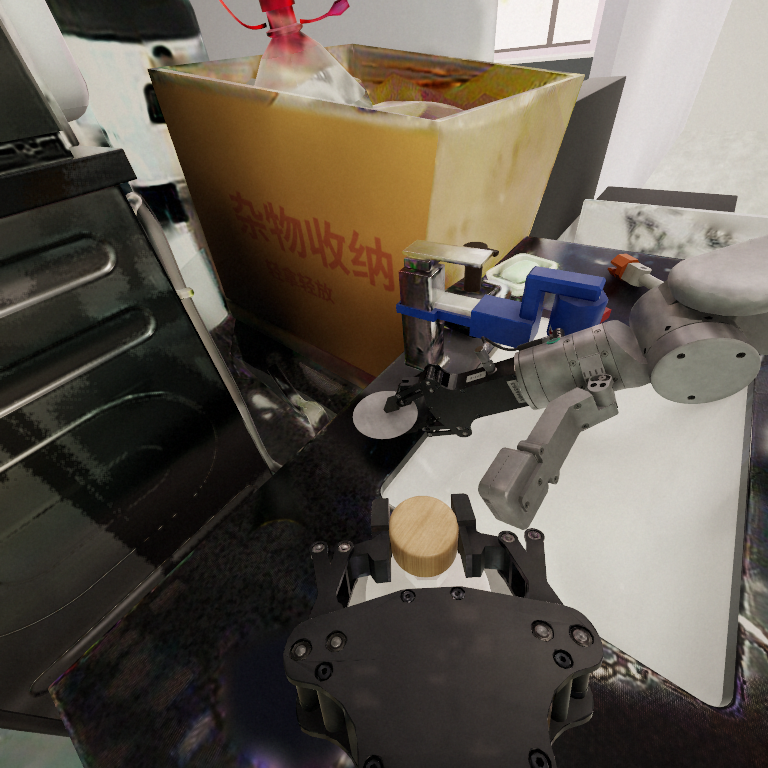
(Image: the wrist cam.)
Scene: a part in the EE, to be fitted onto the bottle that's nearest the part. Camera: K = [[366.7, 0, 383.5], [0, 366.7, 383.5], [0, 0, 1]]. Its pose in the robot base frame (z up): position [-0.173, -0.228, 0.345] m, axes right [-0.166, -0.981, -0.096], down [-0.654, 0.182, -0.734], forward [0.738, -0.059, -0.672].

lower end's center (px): (423,544)
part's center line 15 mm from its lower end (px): (423,525)
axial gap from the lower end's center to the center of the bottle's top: 30 mm
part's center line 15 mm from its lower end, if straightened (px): (423,528)
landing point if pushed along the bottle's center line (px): (425,570)
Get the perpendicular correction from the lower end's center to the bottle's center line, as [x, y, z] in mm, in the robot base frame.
[6.8, -2.0, 0.0]
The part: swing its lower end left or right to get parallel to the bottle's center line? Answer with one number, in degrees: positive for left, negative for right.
-1
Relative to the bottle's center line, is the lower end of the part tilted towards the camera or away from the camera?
towards
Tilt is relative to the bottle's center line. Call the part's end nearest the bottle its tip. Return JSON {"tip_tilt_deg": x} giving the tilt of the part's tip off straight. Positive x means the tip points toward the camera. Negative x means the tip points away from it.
{"tip_tilt_deg": 6}
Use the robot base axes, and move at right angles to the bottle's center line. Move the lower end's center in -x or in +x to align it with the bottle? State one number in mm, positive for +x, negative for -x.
+7
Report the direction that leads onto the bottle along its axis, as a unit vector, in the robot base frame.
[0.00, 0.00, -1.00]
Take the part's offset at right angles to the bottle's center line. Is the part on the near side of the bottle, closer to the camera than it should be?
Yes
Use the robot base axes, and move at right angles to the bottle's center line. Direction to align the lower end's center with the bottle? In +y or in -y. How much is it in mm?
-y, 2 mm
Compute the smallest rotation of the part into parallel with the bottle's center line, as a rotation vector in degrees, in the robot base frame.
[-2, -6, 0]
